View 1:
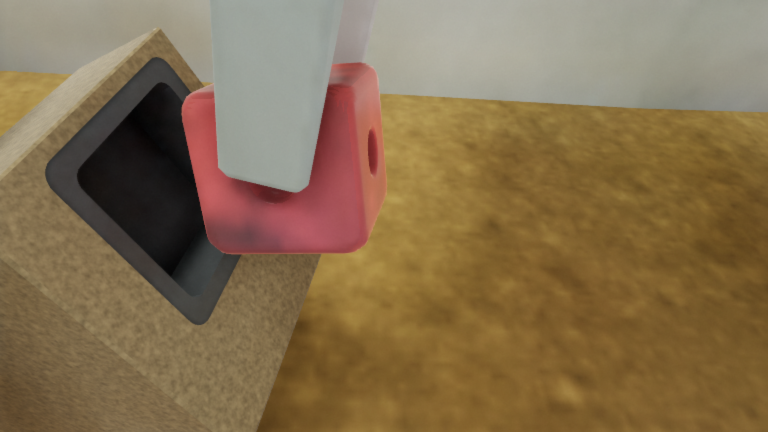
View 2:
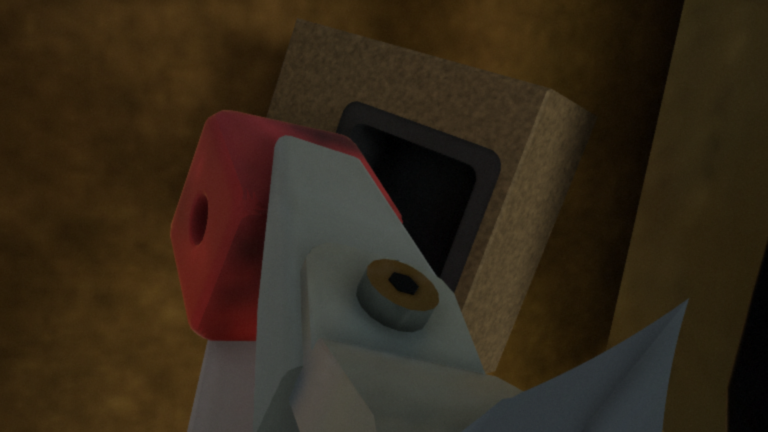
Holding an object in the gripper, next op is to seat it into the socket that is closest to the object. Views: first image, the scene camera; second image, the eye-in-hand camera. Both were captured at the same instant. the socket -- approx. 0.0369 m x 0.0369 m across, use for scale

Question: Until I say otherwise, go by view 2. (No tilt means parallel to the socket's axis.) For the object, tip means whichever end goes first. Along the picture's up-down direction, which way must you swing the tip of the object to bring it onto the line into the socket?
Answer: Upward

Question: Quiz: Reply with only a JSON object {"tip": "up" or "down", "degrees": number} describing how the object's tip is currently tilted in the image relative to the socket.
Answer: {"tip": "down", "degrees": 2}

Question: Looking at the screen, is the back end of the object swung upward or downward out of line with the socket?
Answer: upward

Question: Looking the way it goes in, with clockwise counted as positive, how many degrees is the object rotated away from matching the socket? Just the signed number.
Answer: +19

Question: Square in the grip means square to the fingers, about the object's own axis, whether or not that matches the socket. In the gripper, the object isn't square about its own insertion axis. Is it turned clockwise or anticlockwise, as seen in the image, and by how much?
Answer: clockwise, 2°

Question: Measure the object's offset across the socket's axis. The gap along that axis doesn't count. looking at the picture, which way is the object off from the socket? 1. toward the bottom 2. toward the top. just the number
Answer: 1

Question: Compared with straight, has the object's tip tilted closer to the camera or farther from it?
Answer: Closer to the camera.

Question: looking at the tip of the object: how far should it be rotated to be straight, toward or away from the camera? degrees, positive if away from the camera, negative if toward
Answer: +21°

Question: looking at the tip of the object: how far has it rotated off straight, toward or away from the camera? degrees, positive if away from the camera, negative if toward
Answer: -21°
